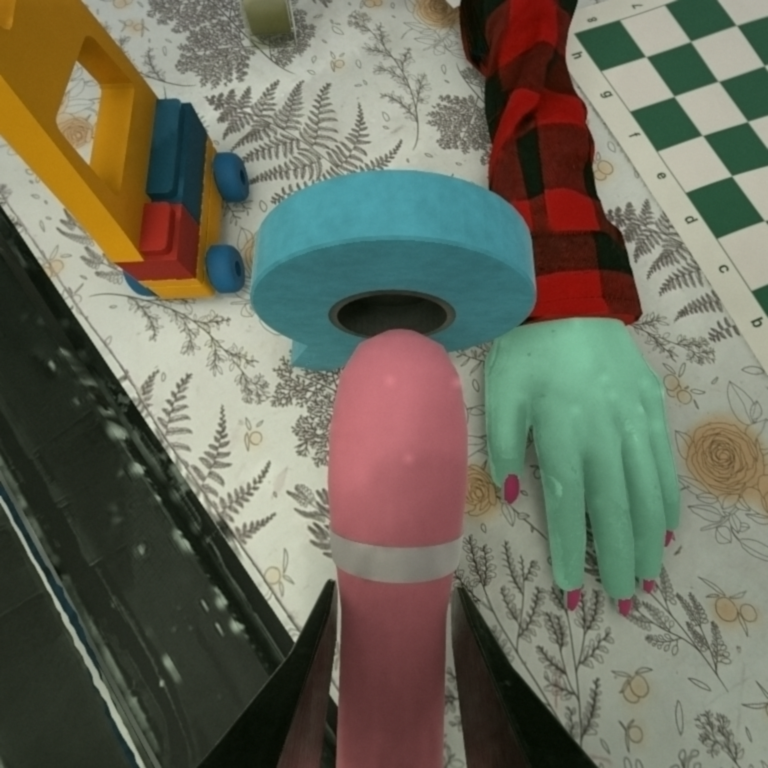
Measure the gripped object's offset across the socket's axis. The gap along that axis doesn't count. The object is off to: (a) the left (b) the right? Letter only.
b

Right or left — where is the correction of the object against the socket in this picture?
Left

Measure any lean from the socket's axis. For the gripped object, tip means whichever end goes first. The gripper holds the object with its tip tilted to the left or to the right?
The tip is tilted to the right.

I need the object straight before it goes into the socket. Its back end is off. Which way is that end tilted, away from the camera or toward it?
Away from the camera.

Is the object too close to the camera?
Yes.

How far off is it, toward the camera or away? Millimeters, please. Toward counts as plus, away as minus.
+7 mm
